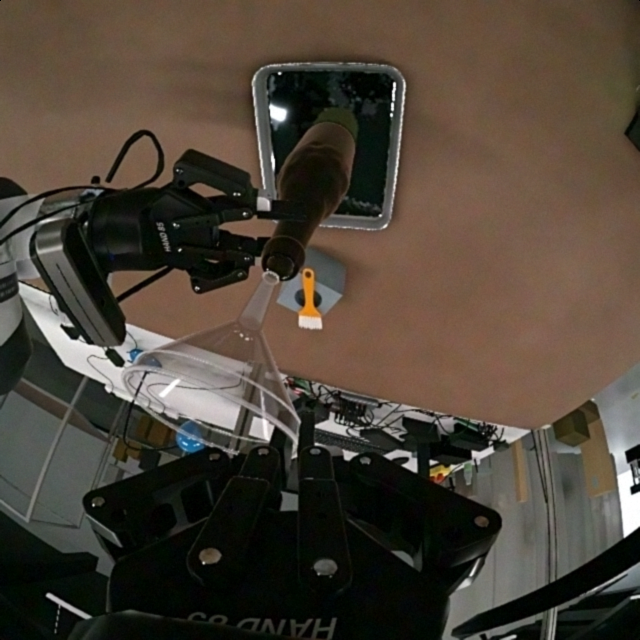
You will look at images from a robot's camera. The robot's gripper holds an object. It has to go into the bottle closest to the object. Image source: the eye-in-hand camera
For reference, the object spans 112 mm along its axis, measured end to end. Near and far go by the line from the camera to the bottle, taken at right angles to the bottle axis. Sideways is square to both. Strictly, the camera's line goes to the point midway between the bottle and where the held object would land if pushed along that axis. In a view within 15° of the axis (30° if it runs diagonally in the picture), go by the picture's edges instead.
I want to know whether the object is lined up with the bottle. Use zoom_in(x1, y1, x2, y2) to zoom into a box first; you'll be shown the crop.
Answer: zoom_in(230, 220, 330, 320)
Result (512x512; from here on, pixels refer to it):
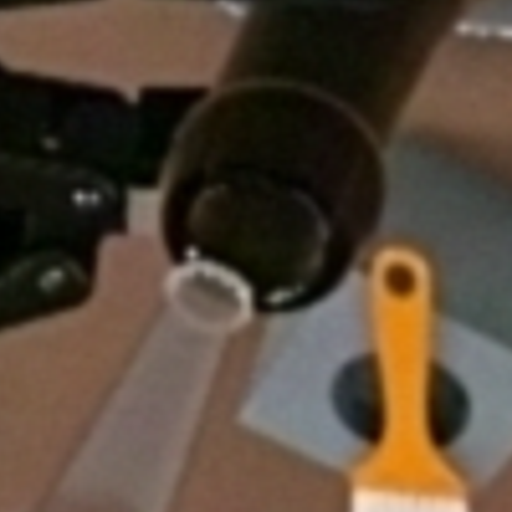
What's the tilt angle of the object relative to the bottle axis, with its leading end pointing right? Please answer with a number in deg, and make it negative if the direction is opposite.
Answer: 4
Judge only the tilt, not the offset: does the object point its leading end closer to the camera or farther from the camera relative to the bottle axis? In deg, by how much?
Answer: 2° closer
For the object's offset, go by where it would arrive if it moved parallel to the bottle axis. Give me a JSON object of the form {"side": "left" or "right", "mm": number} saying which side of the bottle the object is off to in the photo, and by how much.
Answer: {"side": "left", "mm": 3.1}
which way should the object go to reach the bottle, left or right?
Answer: right
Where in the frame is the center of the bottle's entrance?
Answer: (254, 241)
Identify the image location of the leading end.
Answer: (210, 294)
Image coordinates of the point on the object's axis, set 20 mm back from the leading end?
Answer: (162, 394)
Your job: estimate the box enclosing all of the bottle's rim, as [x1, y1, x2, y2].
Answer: [187, 184, 323, 294]
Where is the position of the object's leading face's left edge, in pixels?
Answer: (169, 276)
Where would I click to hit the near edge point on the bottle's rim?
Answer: (274, 190)
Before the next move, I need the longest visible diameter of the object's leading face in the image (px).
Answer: 90
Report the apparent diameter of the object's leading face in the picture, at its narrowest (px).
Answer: 63
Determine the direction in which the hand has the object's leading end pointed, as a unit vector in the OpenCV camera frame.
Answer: [0.21, -0.74, 0.64]
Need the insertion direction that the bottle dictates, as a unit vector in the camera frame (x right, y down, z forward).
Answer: [0.14, -0.74, 0.65]
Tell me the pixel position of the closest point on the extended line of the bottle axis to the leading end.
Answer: (232, 298)
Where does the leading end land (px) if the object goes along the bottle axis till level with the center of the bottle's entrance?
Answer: (233, 236)
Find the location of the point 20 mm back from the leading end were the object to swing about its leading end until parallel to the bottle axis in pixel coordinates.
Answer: (171, 395)
